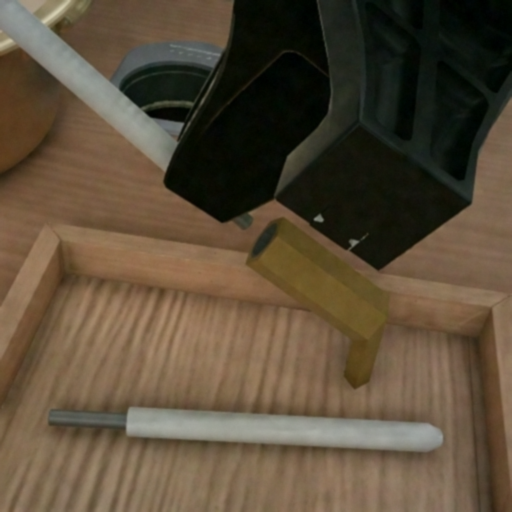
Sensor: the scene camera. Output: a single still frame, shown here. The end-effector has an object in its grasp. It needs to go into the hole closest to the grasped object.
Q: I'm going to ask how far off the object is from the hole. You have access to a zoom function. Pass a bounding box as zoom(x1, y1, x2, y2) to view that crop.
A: zoom(210, 200, 310, 300)
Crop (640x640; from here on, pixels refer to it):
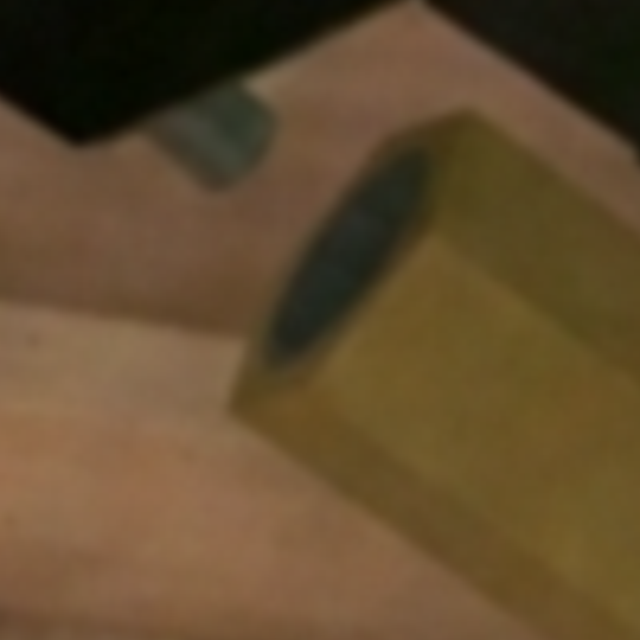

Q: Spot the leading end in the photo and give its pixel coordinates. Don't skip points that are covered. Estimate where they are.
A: (245, 155)

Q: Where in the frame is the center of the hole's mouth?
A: (345, 258)

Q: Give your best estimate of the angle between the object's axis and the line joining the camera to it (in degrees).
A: 72.0

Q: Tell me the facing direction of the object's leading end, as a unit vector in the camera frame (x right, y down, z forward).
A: [0.71, 0.61, 0.34]

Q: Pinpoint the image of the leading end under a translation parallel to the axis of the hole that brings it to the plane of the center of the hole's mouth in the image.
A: (350, 232)

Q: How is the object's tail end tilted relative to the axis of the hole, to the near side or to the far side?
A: near side

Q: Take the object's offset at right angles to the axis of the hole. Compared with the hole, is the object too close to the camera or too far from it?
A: Too far

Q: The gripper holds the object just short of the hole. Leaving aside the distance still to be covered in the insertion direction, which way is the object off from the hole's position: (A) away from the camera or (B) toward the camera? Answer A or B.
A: A

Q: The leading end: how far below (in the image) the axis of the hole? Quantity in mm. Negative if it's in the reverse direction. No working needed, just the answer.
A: -1.1

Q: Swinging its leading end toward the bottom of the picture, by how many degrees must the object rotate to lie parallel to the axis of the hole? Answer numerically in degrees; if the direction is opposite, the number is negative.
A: -4.8

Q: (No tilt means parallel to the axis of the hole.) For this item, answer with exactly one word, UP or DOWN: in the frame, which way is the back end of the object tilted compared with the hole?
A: UP
